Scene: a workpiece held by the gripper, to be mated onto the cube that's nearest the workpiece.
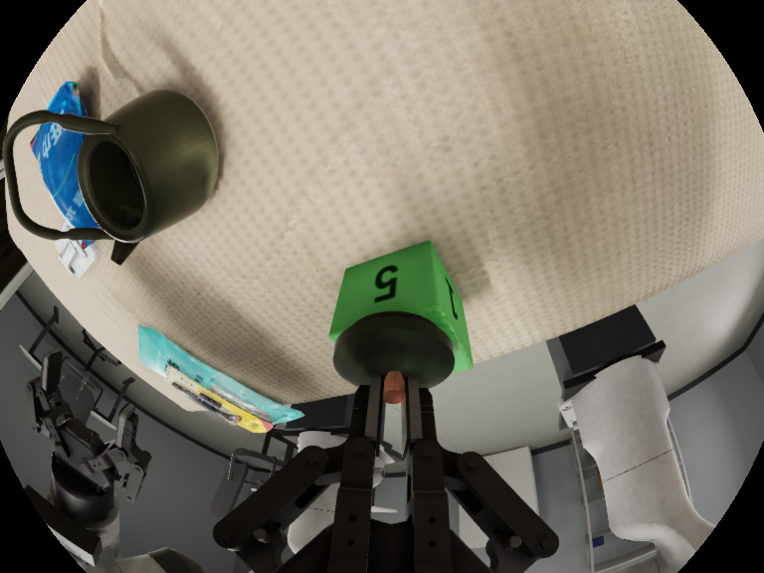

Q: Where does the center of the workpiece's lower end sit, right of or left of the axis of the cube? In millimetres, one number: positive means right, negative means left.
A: -6.9

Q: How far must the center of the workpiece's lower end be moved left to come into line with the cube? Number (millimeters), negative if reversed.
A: -6.9

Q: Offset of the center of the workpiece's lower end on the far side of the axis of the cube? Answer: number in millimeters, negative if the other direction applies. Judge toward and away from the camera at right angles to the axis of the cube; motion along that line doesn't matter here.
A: -13.2

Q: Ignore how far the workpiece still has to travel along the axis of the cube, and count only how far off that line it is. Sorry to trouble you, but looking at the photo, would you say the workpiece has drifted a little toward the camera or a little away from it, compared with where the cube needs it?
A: toward

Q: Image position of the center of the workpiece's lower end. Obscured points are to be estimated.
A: [394, 345]

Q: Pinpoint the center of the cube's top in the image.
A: [405, 355]

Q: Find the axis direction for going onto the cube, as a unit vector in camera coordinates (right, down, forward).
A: [0.06, -0.66, 0.75]

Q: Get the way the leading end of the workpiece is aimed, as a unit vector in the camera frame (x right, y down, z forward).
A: [0.05, -0.66, 0.75]

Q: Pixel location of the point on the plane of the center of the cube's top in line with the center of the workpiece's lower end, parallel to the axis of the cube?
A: [394, 342]
